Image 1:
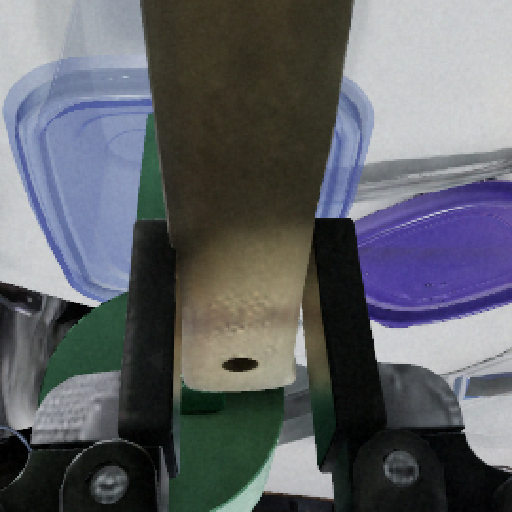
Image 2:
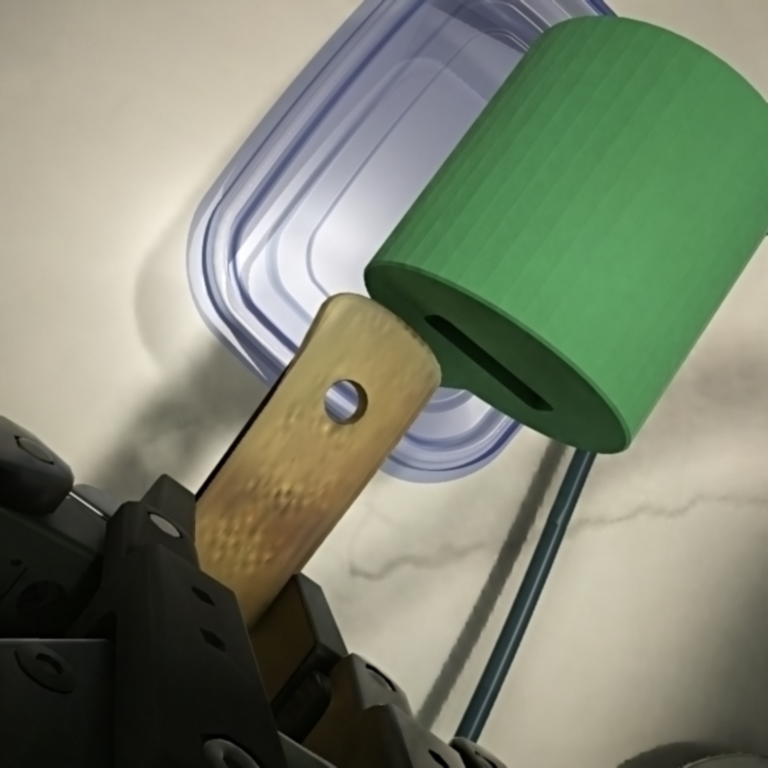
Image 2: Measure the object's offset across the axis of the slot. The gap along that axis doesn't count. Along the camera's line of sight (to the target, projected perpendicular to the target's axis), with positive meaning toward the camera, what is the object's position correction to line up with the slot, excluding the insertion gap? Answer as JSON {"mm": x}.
{"mm": -3.2}

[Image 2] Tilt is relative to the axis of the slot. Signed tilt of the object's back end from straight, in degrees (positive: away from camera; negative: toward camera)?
+3°

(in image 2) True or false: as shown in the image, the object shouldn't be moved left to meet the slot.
True

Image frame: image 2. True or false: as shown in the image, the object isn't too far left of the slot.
False

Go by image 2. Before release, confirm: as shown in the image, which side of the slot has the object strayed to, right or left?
Left
